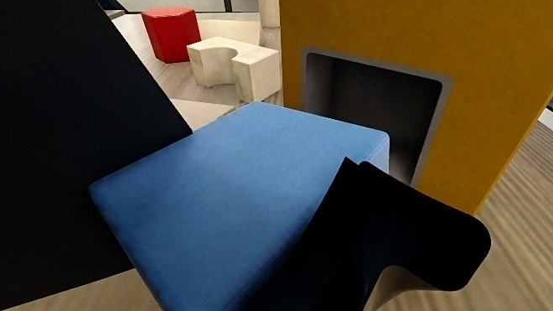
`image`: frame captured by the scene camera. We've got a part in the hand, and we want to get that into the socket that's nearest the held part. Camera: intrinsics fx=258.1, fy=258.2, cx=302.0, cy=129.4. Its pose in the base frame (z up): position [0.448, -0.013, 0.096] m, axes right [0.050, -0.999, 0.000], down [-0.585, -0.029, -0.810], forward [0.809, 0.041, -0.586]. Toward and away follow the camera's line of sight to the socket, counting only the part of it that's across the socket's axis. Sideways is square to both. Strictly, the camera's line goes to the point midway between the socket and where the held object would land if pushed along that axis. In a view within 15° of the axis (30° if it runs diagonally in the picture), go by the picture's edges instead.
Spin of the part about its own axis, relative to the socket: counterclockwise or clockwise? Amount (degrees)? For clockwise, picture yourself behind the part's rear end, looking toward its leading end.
counterclockwise, 11°
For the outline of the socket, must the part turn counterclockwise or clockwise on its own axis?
clockwise
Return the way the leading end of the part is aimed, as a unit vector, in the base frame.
[0.79, -0.61, -0.01]
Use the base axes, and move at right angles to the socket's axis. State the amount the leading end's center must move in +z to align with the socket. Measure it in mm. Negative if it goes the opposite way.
-3.7
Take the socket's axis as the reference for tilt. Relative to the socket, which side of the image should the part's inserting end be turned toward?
Left
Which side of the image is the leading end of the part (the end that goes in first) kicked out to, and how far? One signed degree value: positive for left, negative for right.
-8°
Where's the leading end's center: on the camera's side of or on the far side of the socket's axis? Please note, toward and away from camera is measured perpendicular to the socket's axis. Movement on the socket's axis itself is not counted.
camera's side
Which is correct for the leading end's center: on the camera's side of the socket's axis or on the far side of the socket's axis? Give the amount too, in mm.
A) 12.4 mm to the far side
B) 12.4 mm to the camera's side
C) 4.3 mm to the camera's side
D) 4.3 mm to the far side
C
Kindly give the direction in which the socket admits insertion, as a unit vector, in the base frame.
[0.87, -0.49, 0.00]
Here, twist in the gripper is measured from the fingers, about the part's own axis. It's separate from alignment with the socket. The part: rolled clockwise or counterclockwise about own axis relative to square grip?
counterclockwise
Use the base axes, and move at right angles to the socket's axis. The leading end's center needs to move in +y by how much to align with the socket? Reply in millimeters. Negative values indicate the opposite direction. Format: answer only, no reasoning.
1.9
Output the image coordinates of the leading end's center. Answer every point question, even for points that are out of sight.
[317, 176]
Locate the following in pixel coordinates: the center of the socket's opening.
[359, 121]
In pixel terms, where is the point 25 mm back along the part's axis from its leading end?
[205, 277]
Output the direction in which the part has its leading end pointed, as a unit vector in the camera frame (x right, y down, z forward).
[0.65, -0.44, 0.62]
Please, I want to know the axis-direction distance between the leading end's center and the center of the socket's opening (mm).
27.9 mm
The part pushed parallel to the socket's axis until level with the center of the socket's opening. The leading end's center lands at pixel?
[368, 112]
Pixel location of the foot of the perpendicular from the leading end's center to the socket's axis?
[307, 184]
